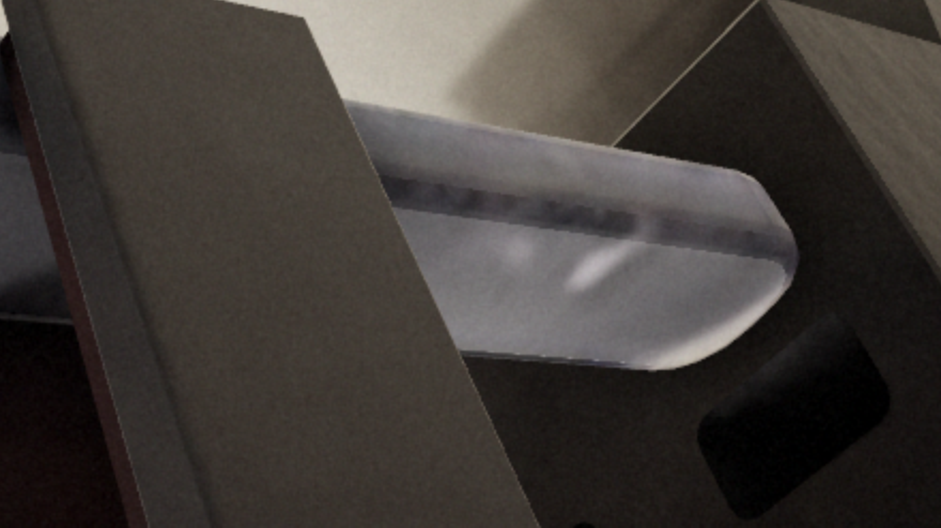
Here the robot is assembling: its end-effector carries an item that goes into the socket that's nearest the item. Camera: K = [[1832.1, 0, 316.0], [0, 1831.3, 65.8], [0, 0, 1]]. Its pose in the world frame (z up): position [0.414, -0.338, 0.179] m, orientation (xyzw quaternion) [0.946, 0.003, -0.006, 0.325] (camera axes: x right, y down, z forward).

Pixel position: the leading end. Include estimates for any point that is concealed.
(744, 277)
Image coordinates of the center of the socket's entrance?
(789, 418)
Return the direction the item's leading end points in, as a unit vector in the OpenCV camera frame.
[0.78, 0.15, 0.60]
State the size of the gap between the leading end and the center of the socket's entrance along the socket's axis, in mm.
6 mm
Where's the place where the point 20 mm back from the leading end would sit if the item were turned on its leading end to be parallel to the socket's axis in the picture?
(583, 256)
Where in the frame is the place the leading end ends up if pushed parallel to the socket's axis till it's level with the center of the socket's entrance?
(788, 283)
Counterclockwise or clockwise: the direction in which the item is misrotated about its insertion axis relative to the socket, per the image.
counterclockwise
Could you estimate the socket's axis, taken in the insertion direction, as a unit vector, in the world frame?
[0.77, -0.50, -0.40]
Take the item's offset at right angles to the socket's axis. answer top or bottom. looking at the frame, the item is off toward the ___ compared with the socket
top
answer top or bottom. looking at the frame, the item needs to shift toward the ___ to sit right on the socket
bottom
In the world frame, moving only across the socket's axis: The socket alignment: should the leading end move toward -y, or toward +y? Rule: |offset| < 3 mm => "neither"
-y
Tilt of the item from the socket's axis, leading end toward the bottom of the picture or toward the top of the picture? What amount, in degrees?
Up, 0.2°
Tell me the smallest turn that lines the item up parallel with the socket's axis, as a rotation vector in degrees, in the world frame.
[0, 0, -1]
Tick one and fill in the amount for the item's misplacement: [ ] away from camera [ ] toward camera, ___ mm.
Away from camera, 1 mm
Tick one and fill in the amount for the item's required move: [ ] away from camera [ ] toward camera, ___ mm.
Toward camera, 1 mm
